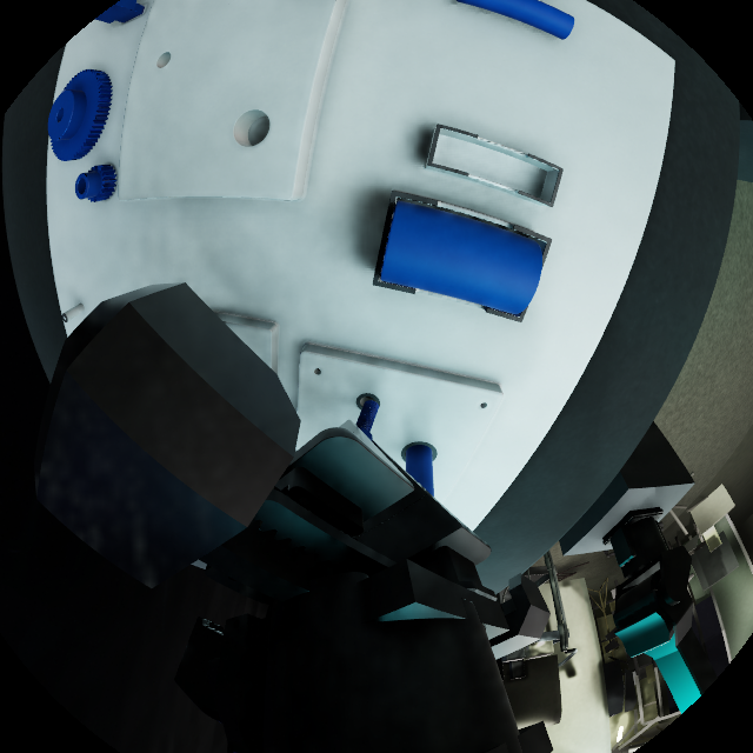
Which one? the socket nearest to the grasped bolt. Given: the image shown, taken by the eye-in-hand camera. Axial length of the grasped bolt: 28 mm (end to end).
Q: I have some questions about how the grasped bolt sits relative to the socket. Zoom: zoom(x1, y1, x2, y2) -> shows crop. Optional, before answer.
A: zoom(310, 340, 430, 460)
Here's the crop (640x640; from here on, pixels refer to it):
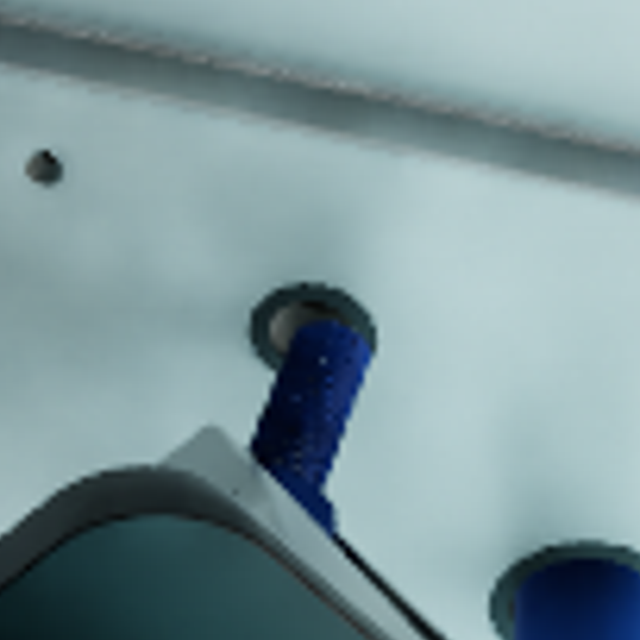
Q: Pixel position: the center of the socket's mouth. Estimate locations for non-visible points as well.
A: [312, 335]
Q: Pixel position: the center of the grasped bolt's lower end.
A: [331, 348]
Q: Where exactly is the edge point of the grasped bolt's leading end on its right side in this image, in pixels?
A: [371, 359]
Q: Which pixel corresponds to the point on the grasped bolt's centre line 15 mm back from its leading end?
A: [288, 461]
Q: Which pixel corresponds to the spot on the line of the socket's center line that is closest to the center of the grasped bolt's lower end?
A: [309, 353]
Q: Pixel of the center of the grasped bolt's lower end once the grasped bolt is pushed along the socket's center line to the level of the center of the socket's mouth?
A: [334, 330]
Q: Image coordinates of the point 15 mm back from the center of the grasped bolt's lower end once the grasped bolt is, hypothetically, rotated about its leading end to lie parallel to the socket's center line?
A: [315, 448]
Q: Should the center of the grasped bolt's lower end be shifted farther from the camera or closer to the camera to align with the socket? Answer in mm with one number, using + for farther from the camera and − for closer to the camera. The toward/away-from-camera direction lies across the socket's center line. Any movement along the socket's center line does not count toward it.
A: 1.1
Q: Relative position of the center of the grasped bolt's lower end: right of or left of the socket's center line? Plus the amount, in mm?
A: Right, 2.1 mm
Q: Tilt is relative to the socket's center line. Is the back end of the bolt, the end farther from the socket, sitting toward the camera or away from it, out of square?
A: Away from it
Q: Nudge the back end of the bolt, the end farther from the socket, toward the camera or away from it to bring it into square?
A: Toward the camera
